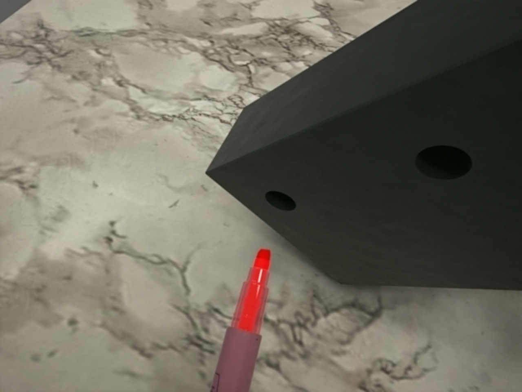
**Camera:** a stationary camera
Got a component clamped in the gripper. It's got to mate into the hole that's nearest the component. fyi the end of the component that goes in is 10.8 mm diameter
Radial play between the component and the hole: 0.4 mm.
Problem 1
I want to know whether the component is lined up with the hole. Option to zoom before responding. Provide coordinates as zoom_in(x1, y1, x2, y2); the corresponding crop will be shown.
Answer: zoom_in(150, 140, 400, 390)
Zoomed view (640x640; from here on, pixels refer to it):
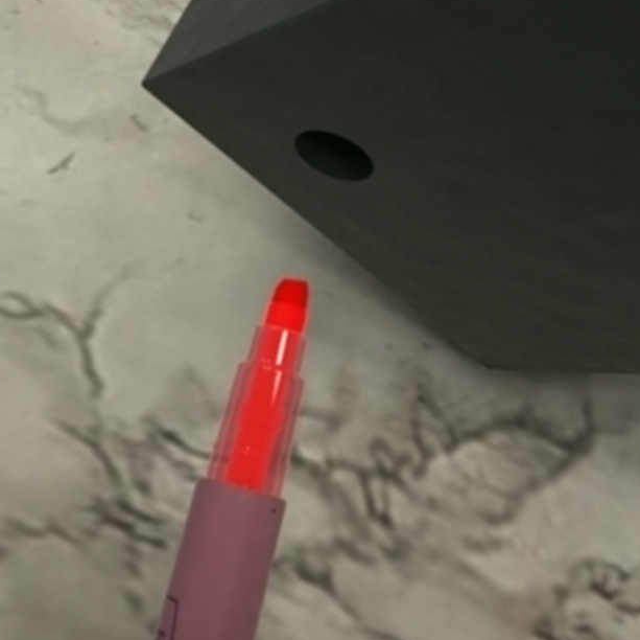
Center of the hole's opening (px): (333, 156)
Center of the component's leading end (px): (296, 274)
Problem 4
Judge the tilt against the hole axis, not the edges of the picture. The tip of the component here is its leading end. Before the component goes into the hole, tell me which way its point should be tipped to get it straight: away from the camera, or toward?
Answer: Away
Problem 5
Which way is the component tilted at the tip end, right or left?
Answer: Left
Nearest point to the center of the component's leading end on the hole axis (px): (283, 269)
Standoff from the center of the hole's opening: 0.018 m
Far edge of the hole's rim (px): (325, 174)
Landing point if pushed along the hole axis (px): (345, 160)
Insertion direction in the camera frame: [0.38, -0.79, 0.48]
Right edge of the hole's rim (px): (372, 173)
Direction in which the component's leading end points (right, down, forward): [0.25, -0.90, 0.37]
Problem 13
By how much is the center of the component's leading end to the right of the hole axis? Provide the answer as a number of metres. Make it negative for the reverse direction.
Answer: 0.002
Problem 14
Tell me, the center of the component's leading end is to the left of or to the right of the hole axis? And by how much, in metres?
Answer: 0.002 m right
